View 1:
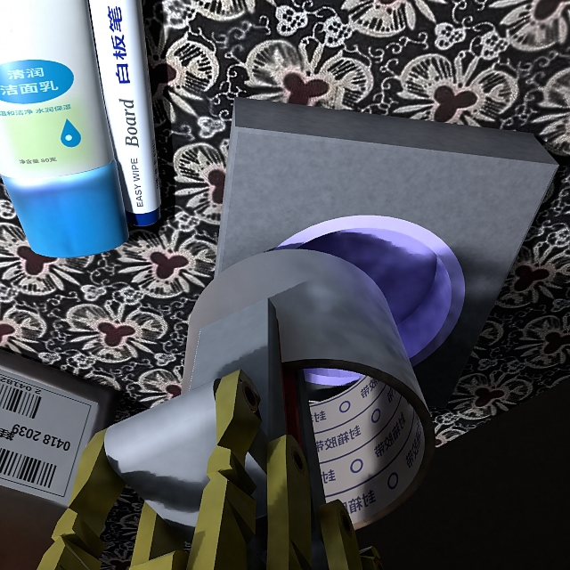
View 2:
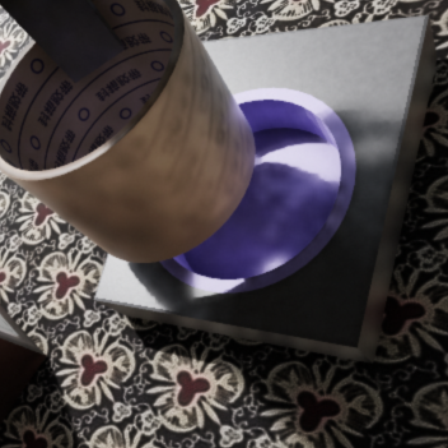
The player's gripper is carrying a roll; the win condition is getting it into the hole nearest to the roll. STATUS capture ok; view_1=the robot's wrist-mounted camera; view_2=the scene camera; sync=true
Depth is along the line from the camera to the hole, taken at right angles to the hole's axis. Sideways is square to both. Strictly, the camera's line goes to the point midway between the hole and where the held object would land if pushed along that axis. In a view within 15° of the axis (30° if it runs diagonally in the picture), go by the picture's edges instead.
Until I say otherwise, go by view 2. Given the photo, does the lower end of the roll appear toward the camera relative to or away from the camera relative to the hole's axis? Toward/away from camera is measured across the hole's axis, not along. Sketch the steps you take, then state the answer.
View 2: leading end at x=164, y=176, hole at x=240, y=186
View 1: leading end at x=291, y=337, hole at x=354, y=309
Let g be the gap along the axis, d the offset away from view 2's camera, and s the offset to the right in view 2
s ≈ -18.7 mm
In view 2 it looks 23.8 mm out along the axis: 0.58 g + 0.81 d + 0.05 s = 23.8
In view 1 it looks 4.6 mm out along the axis: 0.67 g - 0.64 d - 0.38 s = 4.6
Solving: g = 15.1 mm, d = 19.7 mm
Answer: Away

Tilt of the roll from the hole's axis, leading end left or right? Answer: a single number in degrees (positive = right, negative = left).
-3

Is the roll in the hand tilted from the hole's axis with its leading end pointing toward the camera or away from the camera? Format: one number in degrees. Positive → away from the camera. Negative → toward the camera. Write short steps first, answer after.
Leading end at x=164, y=176
50 mm back along its center line: x=96, y=99
If it were straight, that would be at x=94, y=110
The difference has a component of 7.0 px away from the camera
At about 1.94 px/mm, that's 7.0 / 1.94 = 3.6 mm
Its back end leans asin(3.6 / 50) = 4° that way, so its leading end points toward the camera
Answer: -4

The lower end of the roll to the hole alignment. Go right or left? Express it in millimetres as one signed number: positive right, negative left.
+18.7
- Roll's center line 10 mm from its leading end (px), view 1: x=293, y=353
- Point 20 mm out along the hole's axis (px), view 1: x=362, y=343
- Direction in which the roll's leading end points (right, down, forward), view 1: [-0.06, -0.54, 0.84]
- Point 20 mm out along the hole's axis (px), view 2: x=220, y=163
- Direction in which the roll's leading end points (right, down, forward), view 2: [0.50, 0.39, 0.77]
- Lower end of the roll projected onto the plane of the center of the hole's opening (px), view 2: x=181, y=192
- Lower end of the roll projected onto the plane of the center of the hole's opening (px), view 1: x=288, y=311

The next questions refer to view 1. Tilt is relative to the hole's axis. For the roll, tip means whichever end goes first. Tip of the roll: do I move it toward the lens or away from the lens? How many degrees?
Toward the lens, 5°
